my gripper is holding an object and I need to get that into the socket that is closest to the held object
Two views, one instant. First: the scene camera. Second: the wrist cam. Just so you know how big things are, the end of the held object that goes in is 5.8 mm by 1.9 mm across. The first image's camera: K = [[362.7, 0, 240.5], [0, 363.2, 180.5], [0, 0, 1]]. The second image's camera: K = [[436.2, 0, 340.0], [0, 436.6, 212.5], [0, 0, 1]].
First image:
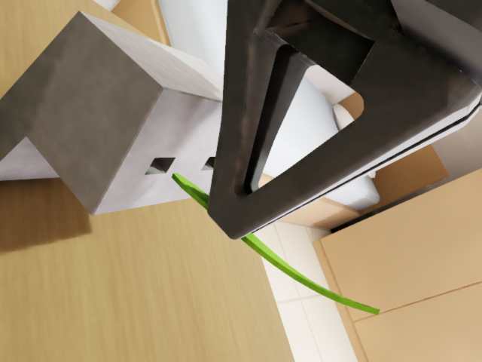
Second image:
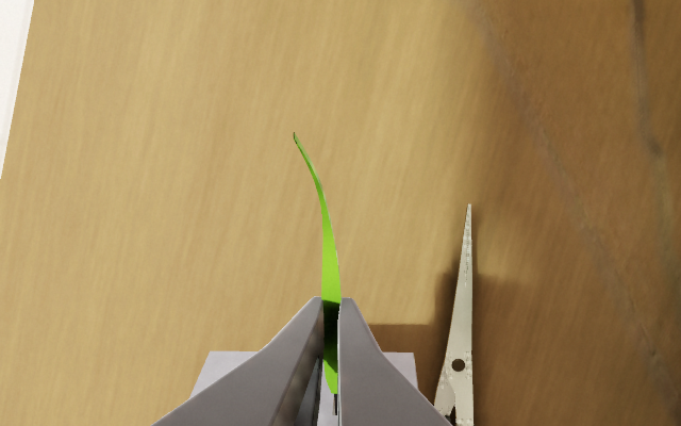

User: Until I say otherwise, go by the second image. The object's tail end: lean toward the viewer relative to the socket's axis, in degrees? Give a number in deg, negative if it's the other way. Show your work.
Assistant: If it were straight, the object would be seen about 42° from end-on
It's seen about 34° from end-on
Its tail end leans 42 - 34 = 8° toward the viewer, so its leading end points away from the viewer
Answer: 8
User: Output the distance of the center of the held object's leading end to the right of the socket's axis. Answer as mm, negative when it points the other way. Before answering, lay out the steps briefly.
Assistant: Leading end at (335, 390), socket at (352, 404)
Gap along the axis ≈ 3.7 mm
Pushed straight in, it lands at (335, 399)
Its miss has a component of 16.9 px to the left
Scale that way ≈ 3.39 px/mm
Offset = 16.9 / 3.39 = 5.0 mm
Answer: -5.0
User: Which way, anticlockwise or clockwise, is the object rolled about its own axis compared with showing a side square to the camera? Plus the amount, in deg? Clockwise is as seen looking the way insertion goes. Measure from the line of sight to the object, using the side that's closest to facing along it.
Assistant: clockwise, 4°
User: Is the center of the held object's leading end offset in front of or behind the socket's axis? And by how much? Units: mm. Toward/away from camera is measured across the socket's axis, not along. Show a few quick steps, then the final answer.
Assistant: The second image: leading end at (335, 390), socket at (352, 404)
The first image: leading end at (173, 174), socket at (160, 165)
Let g be the gap along the axis, d the offset away from the second image's camera, and s the offset to the right in the second image
s ≈ -5.0 mm
In the second image it looks 3.8 mm out along the axis: 0.64 g + 0.77 d + 0.02 s = 3.8
In the first image it looks 1.2 mm across the axis (right is positive): -0.82 d - 0.57 s = 1.2
Solving: g = 3.7 mm, d = 2.0 mm
Answer: behind, 2.0 mm
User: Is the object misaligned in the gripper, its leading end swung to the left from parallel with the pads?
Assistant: no
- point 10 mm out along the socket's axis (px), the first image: (178, 183)
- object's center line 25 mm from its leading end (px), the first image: (222, 213)
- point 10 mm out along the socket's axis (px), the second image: (351, 379)
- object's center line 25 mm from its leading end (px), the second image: (331, 332)
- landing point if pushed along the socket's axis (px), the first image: (167, 168)
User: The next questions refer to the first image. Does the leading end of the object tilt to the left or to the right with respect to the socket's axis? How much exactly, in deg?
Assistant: left, 6°
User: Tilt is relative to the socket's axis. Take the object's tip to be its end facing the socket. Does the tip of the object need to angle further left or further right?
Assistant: Further right
